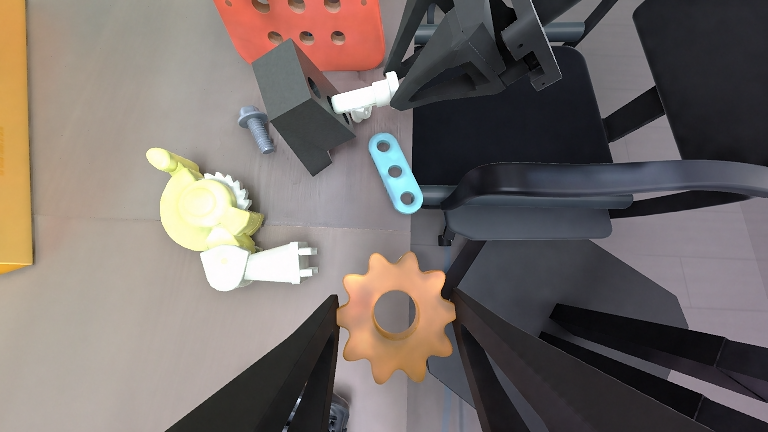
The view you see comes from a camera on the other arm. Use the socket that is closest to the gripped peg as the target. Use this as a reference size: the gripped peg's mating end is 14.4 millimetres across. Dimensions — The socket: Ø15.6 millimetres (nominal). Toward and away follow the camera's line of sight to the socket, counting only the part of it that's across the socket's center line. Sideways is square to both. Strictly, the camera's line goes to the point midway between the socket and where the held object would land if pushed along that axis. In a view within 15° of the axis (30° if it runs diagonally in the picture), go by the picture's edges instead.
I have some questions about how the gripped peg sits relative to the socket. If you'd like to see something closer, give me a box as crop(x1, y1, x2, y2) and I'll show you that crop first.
crop(300, 50, 400, 150)
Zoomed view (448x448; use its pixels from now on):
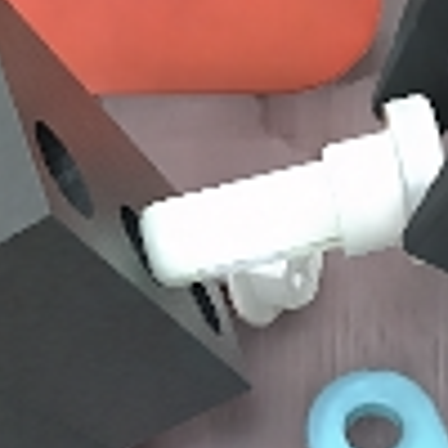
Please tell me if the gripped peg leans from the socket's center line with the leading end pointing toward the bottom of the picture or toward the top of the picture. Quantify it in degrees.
12° up
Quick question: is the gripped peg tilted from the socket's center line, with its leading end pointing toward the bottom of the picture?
No
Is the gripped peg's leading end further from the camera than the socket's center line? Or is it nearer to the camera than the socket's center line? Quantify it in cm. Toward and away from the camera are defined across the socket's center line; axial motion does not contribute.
Can't tell exactly from this view: probably between 0.60 cm nearer and 0.90 cm further. A closer look or another angle would help.
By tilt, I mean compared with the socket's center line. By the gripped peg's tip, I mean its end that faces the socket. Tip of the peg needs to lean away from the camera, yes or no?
Yes
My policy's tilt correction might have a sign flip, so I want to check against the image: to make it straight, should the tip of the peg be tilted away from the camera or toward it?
The tip should be tilted away from the camera.
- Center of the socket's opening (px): [144, 246]
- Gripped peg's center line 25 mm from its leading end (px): [278, 217]
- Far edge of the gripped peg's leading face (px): [154, 246]
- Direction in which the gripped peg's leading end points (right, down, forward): [-0.98, 0.21, 0.06]
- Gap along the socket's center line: 0.18 cm
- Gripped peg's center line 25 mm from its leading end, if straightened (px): [267, 187]
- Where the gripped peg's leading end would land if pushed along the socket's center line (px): [142, 254]
